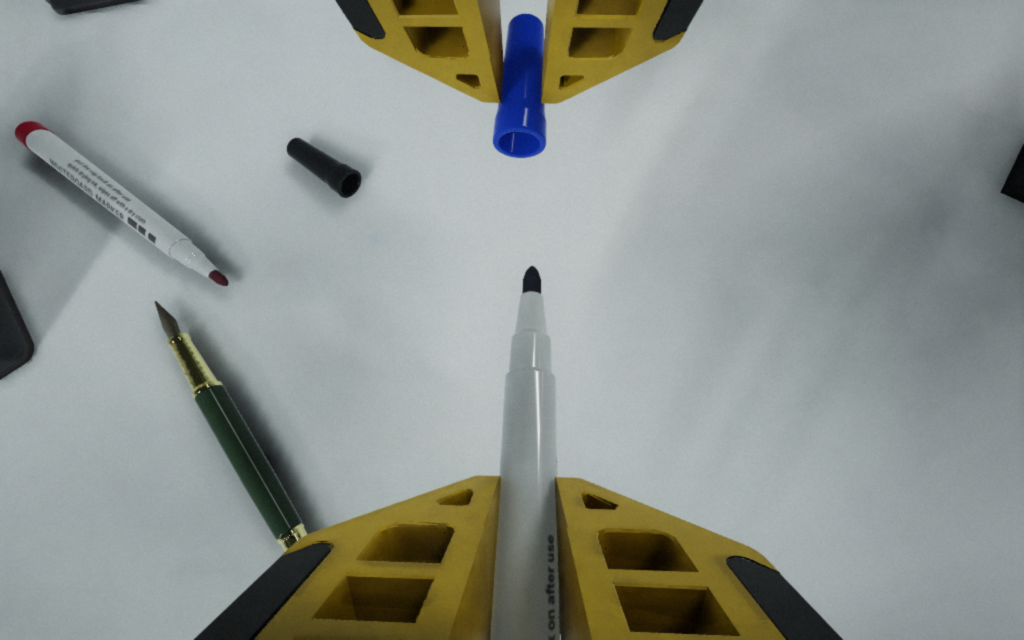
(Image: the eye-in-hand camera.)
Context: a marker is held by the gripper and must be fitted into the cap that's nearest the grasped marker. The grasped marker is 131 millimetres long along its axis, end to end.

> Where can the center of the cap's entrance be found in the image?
(519, 144)
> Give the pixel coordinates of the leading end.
(532, 266)
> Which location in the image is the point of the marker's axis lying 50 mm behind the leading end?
(528, 476)
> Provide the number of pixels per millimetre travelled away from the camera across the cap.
2.2
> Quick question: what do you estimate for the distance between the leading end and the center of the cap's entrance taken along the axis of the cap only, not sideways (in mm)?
32 mm
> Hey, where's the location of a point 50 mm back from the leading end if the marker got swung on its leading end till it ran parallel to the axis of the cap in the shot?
(521, 476)
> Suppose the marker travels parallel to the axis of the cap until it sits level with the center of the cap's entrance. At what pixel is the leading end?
(537, 150)
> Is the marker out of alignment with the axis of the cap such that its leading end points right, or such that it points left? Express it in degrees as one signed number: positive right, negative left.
-1
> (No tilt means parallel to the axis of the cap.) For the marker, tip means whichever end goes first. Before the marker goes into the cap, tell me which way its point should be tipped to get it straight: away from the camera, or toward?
Toward
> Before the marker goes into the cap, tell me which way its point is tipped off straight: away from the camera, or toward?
Away
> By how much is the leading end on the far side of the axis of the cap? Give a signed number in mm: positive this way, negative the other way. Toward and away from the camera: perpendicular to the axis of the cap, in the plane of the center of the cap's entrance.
2
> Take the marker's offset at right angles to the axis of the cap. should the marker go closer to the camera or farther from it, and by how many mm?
closer to the camera, 2 mm
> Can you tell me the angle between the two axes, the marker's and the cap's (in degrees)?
16 deg
